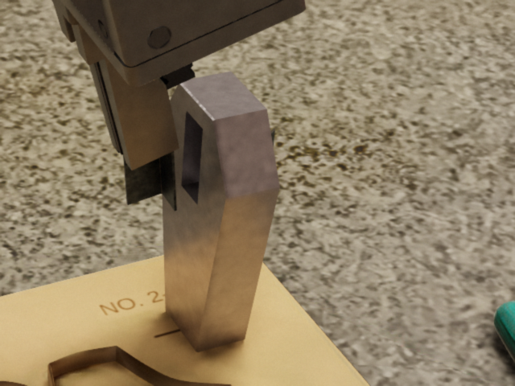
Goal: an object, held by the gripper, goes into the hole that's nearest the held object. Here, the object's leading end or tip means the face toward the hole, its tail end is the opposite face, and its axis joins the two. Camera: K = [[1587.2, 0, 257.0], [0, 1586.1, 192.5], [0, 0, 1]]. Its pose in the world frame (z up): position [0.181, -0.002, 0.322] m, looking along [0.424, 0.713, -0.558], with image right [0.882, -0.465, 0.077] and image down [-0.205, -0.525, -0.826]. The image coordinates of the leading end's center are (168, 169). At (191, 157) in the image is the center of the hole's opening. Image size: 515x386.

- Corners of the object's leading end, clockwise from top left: (159, 128), (173, 147), (176, 210), (163, 190)
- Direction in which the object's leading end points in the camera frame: [0.89, -0.32, 0.34]
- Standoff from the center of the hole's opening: 7 mm
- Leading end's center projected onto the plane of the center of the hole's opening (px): (191, 164)
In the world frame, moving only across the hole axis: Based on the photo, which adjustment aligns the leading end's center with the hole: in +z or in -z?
+z
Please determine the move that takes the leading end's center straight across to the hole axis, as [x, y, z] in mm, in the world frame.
[0.0, 0.1, 2.2]
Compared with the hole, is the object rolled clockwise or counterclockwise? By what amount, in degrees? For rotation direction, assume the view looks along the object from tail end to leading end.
Clockwise, 6 degrees
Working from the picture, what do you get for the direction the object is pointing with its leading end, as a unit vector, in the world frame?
[0.99, 0.00, 0.14]
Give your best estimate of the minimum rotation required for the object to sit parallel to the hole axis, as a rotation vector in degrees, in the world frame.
[0, 8, 0]
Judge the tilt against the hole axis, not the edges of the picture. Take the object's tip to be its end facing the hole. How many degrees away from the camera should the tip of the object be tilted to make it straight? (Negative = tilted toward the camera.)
5°
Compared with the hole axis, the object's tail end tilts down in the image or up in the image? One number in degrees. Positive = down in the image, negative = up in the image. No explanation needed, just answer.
6
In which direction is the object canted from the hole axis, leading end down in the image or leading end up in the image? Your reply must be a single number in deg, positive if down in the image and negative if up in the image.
-6
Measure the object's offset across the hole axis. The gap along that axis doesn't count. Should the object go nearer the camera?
Yes
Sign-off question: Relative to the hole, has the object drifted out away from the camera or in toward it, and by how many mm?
Out away from the camera, 1 mm
